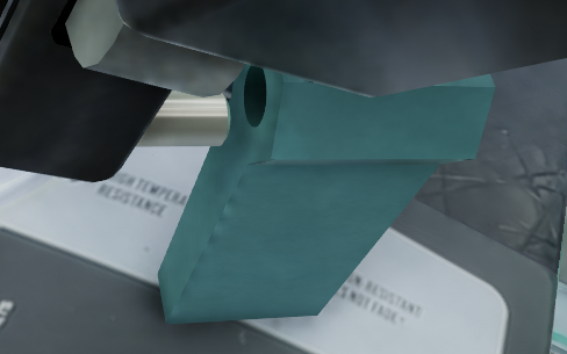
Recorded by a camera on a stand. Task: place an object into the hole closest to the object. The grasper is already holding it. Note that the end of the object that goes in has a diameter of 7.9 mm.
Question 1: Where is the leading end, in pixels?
[223, 118]
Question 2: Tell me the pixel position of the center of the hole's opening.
[254, 95]
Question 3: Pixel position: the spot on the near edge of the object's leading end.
[232, 119]
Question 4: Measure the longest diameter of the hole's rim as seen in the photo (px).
66 px
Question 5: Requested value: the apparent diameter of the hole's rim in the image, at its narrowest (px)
23 px
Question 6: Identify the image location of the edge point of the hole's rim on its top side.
[255, 62]
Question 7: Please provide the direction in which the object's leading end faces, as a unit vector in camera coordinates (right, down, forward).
[0.95, -0.03, 0.30]
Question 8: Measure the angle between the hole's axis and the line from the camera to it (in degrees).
69°
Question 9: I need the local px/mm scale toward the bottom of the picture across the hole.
6.9
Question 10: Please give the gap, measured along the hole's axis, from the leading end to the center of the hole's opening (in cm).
0.51 cm
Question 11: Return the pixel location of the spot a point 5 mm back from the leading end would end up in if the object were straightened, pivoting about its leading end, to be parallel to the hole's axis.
[190, 118]
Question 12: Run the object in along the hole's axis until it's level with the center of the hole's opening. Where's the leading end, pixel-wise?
[256, 119]
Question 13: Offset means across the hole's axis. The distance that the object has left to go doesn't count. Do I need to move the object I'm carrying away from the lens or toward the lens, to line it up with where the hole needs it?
I need to move it away from the lens.
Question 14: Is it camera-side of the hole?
Yes.
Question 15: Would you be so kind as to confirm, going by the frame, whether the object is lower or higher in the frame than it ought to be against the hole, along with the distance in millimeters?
Lower, 3.5 mm
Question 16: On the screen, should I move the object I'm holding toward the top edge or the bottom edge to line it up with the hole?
top
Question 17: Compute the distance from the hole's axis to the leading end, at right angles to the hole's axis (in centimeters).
0.37 cm
